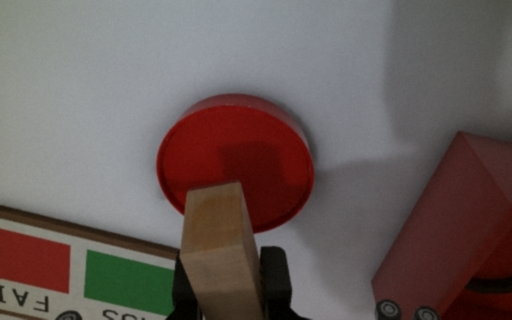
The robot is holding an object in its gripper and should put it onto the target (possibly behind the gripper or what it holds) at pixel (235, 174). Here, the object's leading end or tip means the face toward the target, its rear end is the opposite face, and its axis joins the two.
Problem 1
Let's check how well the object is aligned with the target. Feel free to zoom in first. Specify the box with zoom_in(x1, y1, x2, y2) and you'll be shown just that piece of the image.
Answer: zoom_in(90, 20, 390, 320)
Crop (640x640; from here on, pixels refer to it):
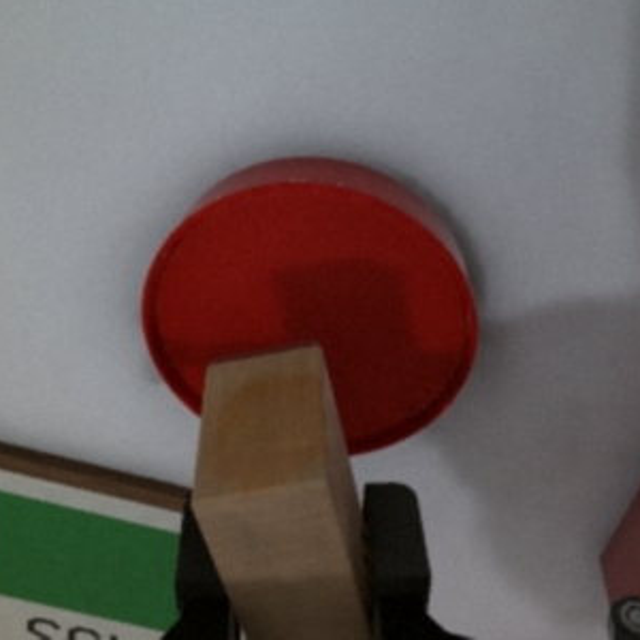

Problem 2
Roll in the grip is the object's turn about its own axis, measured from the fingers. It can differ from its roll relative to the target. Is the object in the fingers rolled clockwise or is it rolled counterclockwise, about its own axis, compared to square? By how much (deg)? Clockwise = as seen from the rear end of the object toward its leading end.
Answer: counterclockwise, 13 deg

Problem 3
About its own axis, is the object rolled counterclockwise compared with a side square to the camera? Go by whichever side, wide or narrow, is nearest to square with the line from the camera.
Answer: yes

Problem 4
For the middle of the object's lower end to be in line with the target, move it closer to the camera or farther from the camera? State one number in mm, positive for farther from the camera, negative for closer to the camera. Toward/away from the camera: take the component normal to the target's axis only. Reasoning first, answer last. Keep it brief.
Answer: Leading end at (295,454), target at (309,329)
Gap along the axis ≈ 27.9 mm
Pushed straight on, it lands at (313,348)
Its miss has a component of 18.8 px farther from the camera
Scale that way ≈ 4.29 px/mm
Offset = 18.8 / 4.29 = 4.4 mm
So: -4.4

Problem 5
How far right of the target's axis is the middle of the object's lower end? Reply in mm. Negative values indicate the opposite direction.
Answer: 1.3

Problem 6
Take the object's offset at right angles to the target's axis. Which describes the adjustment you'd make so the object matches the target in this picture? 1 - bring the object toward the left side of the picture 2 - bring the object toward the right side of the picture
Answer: 1

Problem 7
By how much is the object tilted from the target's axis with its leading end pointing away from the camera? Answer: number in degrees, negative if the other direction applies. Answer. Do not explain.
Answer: 2

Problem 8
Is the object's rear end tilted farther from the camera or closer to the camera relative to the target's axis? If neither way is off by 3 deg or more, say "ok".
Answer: ok
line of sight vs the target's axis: 37 deg
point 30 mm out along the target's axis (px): (289,442)
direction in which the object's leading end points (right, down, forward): [-0.07, -0.55, 0.83]
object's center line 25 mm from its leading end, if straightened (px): (274,583)
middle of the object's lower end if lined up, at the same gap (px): (291,433)
